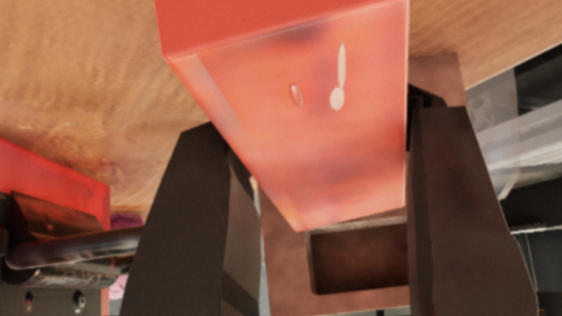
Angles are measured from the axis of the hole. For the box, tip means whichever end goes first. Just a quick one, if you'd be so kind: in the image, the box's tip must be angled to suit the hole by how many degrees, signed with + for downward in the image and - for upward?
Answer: -5.3°
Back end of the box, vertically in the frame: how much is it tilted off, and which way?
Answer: 5.3°, up
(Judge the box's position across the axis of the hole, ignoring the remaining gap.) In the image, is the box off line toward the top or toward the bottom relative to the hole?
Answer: Toward the top
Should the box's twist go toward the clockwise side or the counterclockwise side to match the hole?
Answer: clockwise
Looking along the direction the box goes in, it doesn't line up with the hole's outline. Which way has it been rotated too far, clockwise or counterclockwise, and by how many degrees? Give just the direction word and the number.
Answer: counterclockwise 6.1
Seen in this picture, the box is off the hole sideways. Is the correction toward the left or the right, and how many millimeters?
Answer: Toward the right, 5.5 mm
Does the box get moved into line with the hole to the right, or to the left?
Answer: right
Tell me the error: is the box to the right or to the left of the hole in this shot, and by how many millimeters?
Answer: To the left, 5.5 millimeters
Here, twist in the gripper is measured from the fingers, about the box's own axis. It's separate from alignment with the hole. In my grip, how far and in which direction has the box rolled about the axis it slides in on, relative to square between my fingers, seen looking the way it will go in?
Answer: 8.7° counterclockwise
